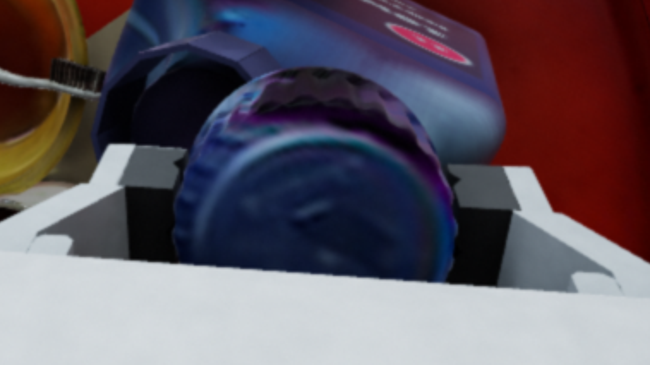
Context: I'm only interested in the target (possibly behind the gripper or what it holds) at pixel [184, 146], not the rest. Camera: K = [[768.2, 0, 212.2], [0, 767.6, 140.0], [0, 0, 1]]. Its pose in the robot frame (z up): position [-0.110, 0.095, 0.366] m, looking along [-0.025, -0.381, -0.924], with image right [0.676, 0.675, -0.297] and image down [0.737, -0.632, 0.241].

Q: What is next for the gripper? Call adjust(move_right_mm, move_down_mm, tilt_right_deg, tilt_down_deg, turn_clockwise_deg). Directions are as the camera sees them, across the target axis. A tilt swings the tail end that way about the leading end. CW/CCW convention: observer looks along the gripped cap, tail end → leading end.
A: adjust(-27.5, -5.5, -11, 1, 0)
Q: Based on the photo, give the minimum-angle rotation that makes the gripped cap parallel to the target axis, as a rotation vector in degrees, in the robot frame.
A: [8, -7, 0]
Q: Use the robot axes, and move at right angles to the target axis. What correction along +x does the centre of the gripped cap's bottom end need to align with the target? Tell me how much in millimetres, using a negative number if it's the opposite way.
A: -23
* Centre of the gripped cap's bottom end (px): (310, 191)
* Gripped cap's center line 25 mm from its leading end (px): (311, 236)
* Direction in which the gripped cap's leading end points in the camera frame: [0.12, -0.23, 0.97]
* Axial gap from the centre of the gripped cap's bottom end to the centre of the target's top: 5 mm
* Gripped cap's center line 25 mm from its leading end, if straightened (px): (283, 237)
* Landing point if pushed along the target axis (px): (315, 183)
